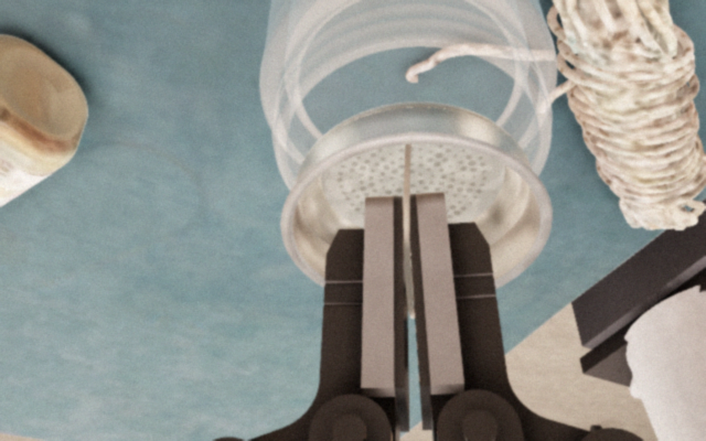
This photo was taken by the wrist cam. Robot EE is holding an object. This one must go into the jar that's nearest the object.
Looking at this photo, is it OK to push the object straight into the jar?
Yes. It's lined up and straight, so slide it straight in.

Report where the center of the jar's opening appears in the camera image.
(412, 154)

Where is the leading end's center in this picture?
(411, 178)

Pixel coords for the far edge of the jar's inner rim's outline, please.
(418, 237)

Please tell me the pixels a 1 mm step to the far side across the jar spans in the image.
3.5

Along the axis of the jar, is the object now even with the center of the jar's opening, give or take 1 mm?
No

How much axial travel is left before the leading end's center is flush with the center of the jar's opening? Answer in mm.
6.3 mm

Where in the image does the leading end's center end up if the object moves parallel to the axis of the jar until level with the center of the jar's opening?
(410, 157)
